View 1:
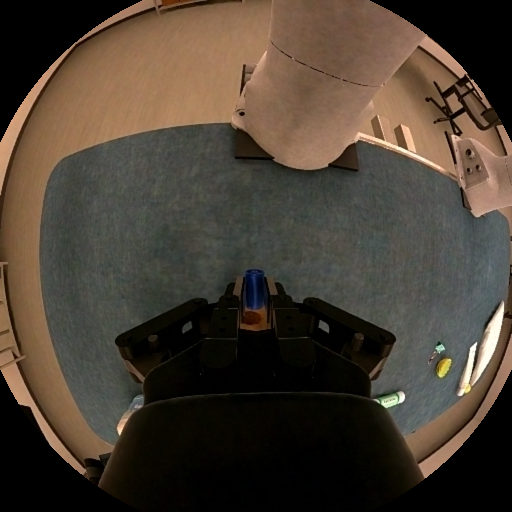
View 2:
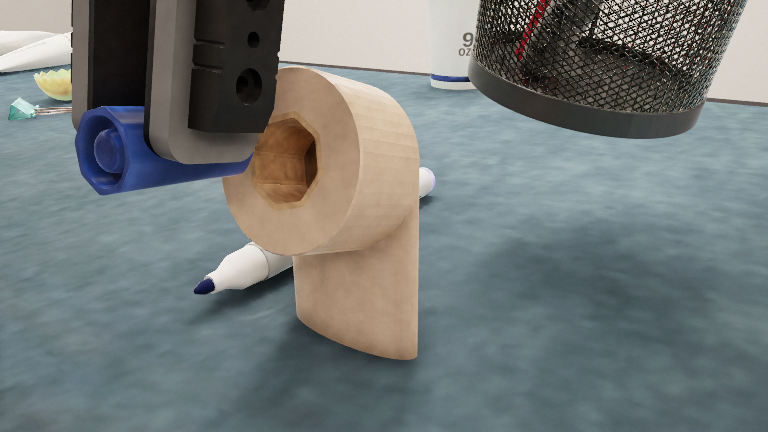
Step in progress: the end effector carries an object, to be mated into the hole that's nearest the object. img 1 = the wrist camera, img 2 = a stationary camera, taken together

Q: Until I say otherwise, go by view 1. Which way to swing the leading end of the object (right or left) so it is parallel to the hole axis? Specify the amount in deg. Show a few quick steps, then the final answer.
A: Leading end at (254, 306)
30 mm back along its center line: (254, 272)
If it were straight, that would be at (256, 274)
The difference has a component of 2.5 px left
At about 1.25 px/mm, that's 2.5 / 1.25 = 2.0 mm
Its rear end leans asin(2.0 / 30) = 4° that way, so its leading end points right
So: left, 4°
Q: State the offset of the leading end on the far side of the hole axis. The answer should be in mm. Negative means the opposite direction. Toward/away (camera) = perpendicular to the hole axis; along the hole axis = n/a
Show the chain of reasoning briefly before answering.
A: View 1: leading end at (254, 306), hole at (250, 317)
View 2: leading end at (229, 142), hole at (284, 161)
Let g be the gap along the axis, d the offset away from view 1's camera, and s the offset to the right in view 1
s ≈ 3.3 mm
In view 1 it looks 10.4 mm out along the axis: 0.79 g + 0.61 d - 0.01 s = 10.4
In view 2 it looks -3.1 mm across the axis (down is positive): 0.99 d - 0.14 s = -3.1
Solving: g = 15.3 mm, d = -2.7 mm
So: -2.7
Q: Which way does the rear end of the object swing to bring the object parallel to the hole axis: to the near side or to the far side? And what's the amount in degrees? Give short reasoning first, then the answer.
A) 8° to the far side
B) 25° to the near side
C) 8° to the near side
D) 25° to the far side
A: Leading end at (254, 306)
30 mm back along its center line: (254, 272)
If it were straight, that would be at (256, 274)
The difference has a component of 2.1 px to the far side
At about 0.51 px/mm, that's 2.1 / 0.51 = 4.1 mm
Its rear end leans asin(4.1 / 30) = 8° that way, so its leading end points to the near side
So: C
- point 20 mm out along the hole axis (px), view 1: (251, 299)
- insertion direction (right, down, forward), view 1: [-0.06, 0.94, 0.33]
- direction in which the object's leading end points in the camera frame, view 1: [0.00, 0.98, 0.19]
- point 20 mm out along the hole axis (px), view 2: (219, 155)
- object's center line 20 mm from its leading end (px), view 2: (153, 148)
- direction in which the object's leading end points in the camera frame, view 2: [0.52, -0.16, 0.84]
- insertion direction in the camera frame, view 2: [0.56, -0.01, 0.83]
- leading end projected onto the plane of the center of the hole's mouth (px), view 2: (276, 147)
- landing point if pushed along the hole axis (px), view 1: (253, 319)
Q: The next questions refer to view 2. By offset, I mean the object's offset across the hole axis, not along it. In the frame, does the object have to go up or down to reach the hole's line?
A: It has to go down in the frame.
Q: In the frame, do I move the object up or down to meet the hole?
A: down
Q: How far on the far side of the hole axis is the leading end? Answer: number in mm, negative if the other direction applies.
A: 2.9
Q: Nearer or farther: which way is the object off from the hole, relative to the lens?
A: Farther
